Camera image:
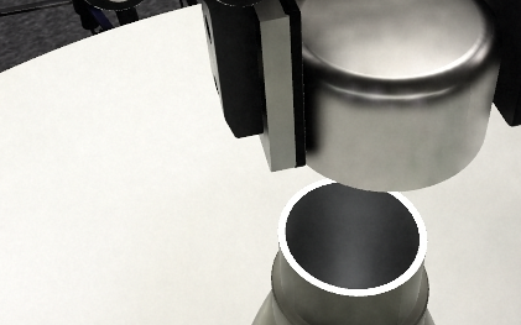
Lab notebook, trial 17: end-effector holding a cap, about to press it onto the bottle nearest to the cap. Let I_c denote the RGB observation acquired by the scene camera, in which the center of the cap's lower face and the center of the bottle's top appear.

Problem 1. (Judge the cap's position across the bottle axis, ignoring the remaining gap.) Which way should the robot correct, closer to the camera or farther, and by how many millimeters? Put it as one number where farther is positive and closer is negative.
-7 mm

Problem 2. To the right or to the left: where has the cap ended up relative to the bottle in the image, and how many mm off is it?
To the right, 4 mm

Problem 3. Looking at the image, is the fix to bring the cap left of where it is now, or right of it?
The fix is to bring it left.

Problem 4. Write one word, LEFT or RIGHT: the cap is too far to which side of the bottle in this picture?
RIGHT
